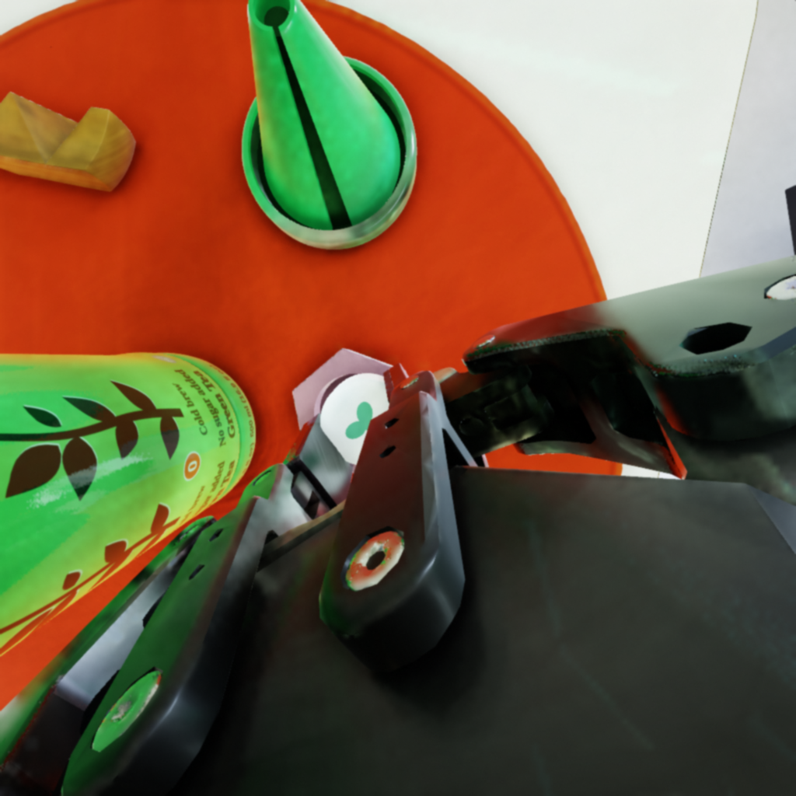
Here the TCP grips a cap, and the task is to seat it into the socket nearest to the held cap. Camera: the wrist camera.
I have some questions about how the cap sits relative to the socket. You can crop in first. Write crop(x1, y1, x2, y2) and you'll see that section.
crop(270, 300, 460, 490)
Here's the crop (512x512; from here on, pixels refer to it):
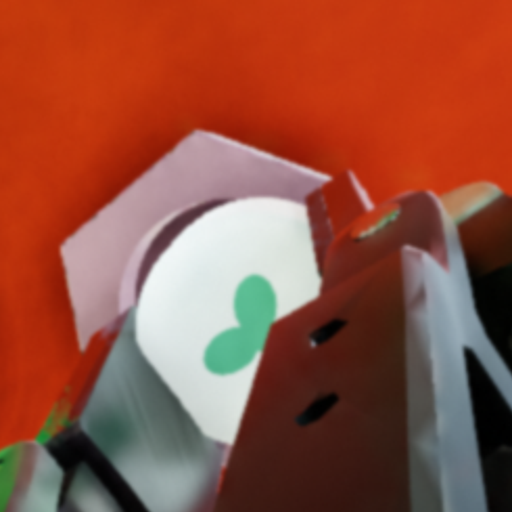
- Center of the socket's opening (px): x=226, y=308
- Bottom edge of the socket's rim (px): x=227, y=414
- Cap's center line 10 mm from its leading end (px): x=259, y=322
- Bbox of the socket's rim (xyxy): [120, 200, 333, 413]
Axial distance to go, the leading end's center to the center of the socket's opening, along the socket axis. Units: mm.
Unclear from nearly end-on: roughly 0 to 14 mm. A look from the side would settle it.
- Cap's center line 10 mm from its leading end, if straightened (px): x=256, y=316
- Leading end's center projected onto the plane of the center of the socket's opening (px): x=271, y=297
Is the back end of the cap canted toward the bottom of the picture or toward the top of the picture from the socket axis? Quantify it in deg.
5° down
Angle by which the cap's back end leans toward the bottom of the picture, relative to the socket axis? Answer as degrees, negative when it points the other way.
5
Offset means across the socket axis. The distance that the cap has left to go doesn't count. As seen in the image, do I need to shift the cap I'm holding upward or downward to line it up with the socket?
downward
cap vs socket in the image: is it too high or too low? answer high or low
high
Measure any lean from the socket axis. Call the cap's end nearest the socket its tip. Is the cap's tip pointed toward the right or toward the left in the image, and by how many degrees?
Toward the left, 2°
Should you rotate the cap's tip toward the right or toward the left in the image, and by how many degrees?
Toward the right, 2°
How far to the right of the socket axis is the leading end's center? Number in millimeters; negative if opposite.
6.7
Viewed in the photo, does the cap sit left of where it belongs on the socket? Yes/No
No
